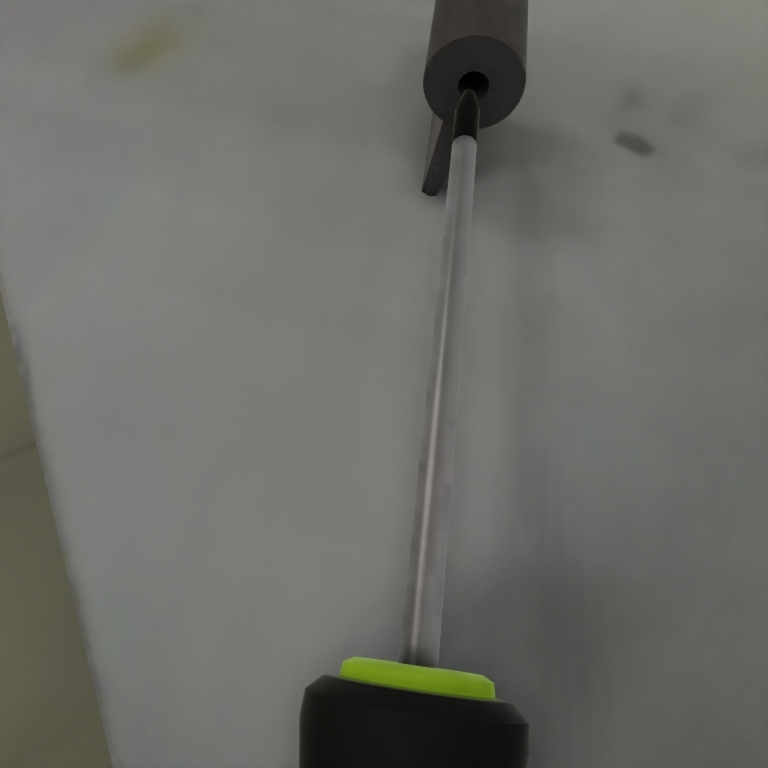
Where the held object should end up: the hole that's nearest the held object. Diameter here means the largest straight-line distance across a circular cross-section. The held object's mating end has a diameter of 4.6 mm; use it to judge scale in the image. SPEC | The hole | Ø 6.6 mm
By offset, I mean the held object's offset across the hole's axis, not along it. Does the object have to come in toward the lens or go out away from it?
out
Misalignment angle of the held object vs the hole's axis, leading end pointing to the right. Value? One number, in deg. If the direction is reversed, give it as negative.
0
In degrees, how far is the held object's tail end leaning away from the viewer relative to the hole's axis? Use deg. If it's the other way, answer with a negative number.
-1
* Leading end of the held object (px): x=469, y=91
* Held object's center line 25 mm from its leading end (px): x=460, y=186
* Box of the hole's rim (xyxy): [457, 71, 489, 100]
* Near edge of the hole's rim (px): x=474, y=71
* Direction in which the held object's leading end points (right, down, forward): [0.13, -0.89, 0.44]
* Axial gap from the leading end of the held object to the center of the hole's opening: 11.9 mm
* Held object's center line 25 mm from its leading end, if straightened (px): x=459, y=187
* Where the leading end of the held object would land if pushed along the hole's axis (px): x=473, y=52
